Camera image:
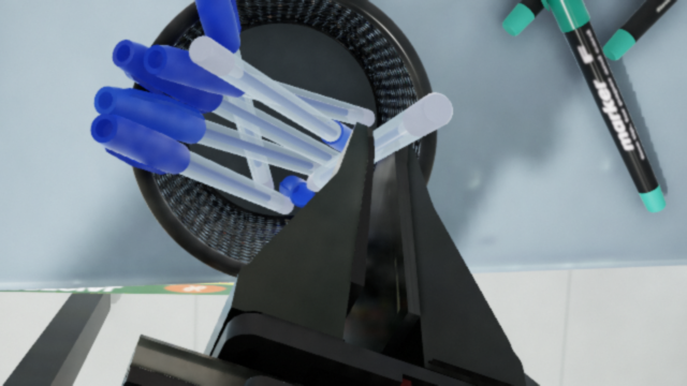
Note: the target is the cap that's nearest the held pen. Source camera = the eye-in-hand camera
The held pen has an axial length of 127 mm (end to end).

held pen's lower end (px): (307, 187)
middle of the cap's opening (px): (302, 194)
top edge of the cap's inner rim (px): (302, 184)
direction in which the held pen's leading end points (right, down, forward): [-0.26, 0.13, 0.96]
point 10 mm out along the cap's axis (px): (305, 197)
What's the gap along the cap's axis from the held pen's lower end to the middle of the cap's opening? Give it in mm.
Can't tell exactly from nearly end-on: about 0 to 15 mm. A look from the side would settle it.
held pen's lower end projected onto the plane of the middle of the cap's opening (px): (307, 187)
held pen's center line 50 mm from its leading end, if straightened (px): (327, 202)
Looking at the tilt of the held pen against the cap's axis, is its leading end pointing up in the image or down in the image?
down
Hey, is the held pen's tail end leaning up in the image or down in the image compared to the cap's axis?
up
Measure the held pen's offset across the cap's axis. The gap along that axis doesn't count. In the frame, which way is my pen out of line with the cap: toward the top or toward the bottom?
top
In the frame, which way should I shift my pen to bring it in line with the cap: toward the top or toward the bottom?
bottom
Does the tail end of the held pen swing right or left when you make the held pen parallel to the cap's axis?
left
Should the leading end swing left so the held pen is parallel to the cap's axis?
no
